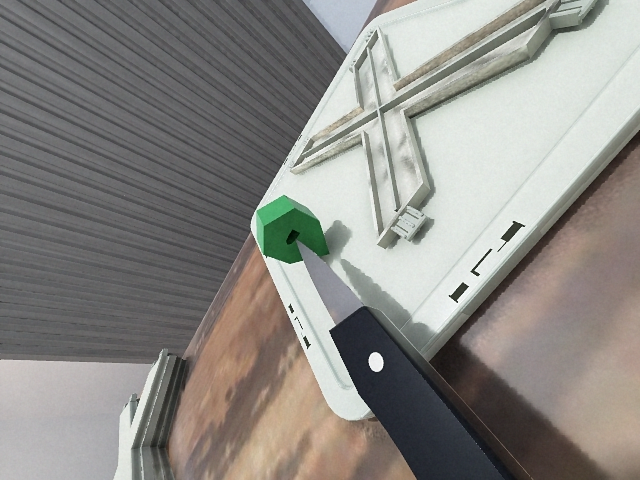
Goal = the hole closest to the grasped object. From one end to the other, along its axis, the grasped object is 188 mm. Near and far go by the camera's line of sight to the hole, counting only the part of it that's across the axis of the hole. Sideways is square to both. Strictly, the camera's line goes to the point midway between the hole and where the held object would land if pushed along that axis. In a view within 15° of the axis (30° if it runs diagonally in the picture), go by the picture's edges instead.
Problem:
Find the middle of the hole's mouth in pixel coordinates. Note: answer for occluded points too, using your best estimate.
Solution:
[291, 238]
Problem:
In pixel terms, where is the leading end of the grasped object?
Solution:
[295, 239]
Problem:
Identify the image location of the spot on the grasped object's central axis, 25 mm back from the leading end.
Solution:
[310, 261]
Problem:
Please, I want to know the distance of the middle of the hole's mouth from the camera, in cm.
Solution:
15.3 cm
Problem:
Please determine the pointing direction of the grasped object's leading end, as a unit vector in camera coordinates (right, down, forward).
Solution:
[-0.41, -0.49, 0.77]
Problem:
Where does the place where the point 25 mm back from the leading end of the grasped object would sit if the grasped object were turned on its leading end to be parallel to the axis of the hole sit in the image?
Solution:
[310, 261]
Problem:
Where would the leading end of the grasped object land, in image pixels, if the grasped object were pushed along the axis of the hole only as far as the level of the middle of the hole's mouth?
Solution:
[295, 238]
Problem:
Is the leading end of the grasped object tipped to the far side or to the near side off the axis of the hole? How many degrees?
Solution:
1° to the far side
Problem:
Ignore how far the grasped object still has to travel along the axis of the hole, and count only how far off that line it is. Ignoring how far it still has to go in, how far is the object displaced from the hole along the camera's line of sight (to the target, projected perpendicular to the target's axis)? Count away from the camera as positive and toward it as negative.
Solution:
+2 mm
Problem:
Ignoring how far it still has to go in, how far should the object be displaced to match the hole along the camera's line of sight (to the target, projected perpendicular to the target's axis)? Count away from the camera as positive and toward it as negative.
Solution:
-2 mm
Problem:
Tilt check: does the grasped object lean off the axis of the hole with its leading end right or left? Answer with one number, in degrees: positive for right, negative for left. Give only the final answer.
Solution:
-1
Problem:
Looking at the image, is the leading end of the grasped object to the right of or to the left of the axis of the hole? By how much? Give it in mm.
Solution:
2 mm right
